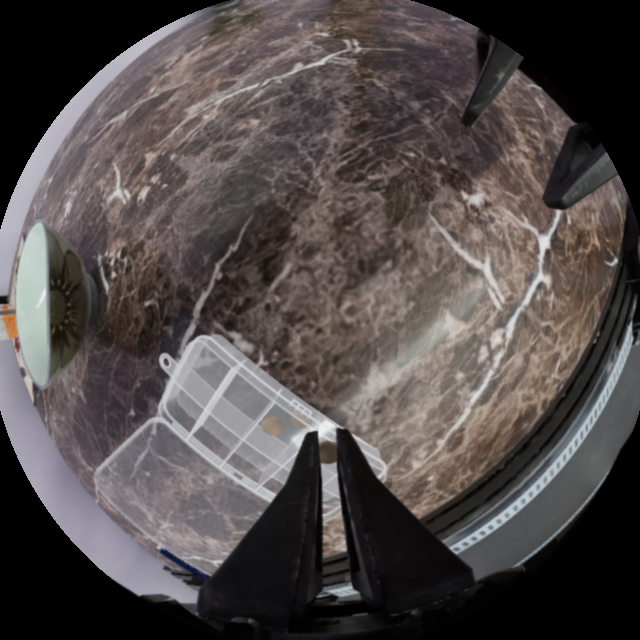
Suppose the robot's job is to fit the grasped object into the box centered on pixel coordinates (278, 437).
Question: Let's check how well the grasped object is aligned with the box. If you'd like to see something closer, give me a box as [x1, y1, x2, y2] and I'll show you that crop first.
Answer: [250, 280, 520, 550]
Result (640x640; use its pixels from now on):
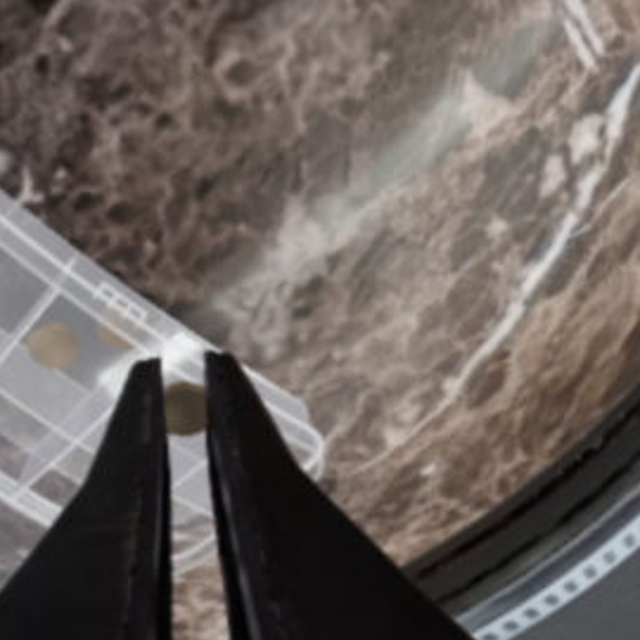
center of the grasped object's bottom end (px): [184, 401]
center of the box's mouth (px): [67, 372]
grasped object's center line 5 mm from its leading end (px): [185, 415]
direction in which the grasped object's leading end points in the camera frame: [-0.01, -0.05, 1.00]
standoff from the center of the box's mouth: 3 mm
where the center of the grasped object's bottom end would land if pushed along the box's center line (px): [184, 391]
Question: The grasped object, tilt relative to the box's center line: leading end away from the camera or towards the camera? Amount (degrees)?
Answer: 3° away
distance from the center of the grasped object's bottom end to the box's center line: 24 mm
